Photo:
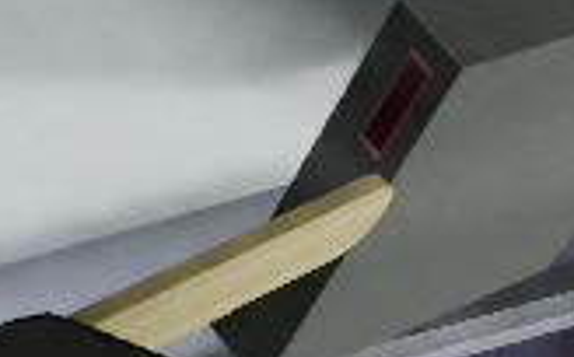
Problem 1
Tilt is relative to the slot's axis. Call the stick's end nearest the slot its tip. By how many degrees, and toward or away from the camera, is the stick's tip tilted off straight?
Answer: 2 degrees, away from the camera.
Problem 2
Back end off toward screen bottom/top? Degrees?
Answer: Toward screen bottom, 4°
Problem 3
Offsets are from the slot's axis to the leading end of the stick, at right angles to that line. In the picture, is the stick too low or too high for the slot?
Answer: It's too low in the picture.
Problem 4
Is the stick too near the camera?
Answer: Yes
